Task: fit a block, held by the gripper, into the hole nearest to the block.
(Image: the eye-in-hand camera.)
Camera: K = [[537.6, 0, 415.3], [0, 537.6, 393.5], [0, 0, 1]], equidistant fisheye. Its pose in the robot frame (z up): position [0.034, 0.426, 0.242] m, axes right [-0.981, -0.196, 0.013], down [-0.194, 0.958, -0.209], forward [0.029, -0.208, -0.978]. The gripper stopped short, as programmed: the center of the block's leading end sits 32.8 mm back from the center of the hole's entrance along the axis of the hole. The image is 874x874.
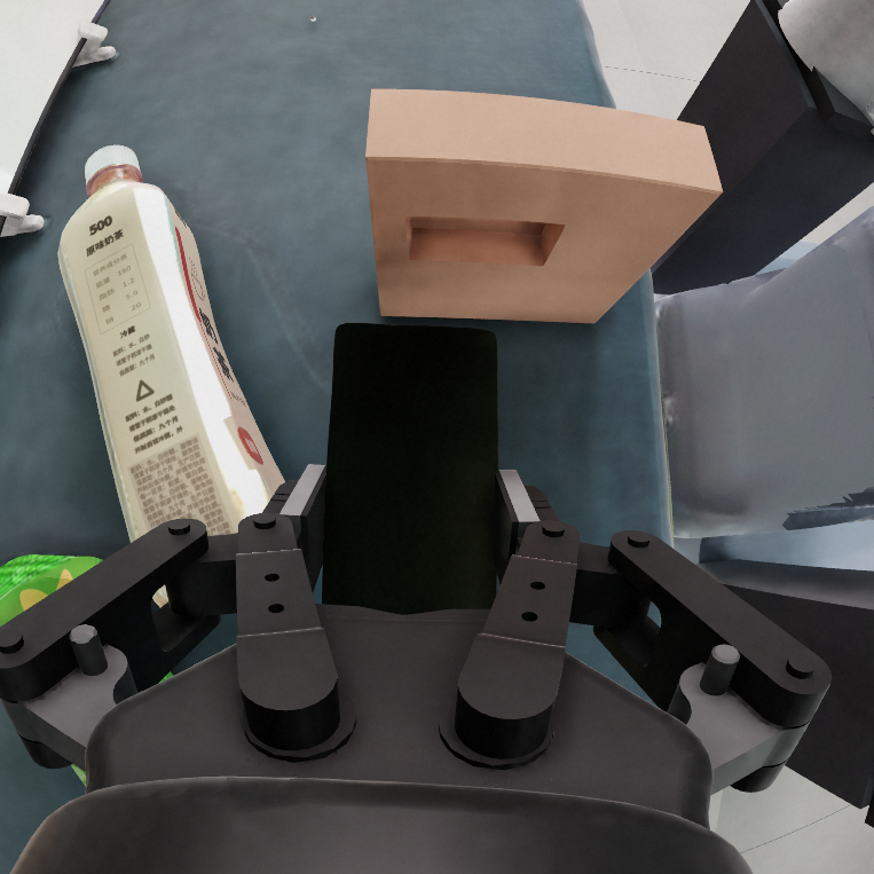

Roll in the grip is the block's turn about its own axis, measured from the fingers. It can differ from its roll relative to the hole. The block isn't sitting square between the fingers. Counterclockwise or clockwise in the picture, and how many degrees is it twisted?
Clockwise, 5°

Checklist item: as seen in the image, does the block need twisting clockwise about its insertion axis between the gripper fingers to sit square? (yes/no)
No

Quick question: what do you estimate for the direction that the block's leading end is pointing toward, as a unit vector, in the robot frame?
[0.17, -0.98, -0.04]

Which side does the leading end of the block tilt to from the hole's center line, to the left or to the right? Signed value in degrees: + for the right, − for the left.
0

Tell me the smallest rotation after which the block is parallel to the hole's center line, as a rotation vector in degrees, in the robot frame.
[-2, 0, 1]

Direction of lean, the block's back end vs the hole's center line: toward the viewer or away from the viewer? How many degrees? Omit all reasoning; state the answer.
2° toward

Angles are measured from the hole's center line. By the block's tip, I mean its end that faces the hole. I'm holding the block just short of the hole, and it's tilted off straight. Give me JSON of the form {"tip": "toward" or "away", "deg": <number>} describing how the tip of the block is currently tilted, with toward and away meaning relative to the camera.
{"tip": "away", "deg": 2}

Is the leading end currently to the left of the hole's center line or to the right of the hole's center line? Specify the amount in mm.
21.9 mm left

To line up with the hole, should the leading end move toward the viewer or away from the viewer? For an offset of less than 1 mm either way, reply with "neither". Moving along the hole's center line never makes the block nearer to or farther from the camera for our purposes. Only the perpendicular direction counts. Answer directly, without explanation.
Toward

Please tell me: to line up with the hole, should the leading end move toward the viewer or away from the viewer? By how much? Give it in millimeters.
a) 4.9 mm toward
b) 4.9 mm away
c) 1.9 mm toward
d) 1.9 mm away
a

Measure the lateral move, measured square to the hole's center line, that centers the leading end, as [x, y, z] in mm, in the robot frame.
[-21.1, -3.9, 6.4]

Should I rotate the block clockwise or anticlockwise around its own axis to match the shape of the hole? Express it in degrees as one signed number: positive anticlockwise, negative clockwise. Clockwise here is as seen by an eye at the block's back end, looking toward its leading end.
3

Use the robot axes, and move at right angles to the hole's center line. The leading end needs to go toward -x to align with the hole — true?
Yes

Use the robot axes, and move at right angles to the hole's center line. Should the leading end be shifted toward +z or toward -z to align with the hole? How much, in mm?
6.4 mm +z
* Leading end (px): [413, 340]
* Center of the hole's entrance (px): [480, 242]
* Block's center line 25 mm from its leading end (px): [411, 416]
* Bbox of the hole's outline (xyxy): [404, 215, 566, 266]
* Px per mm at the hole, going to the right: 3.0
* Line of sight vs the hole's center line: 62°
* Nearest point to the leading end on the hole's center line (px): [483, 335]
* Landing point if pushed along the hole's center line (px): [415, 249]
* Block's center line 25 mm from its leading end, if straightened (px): [412, 417]
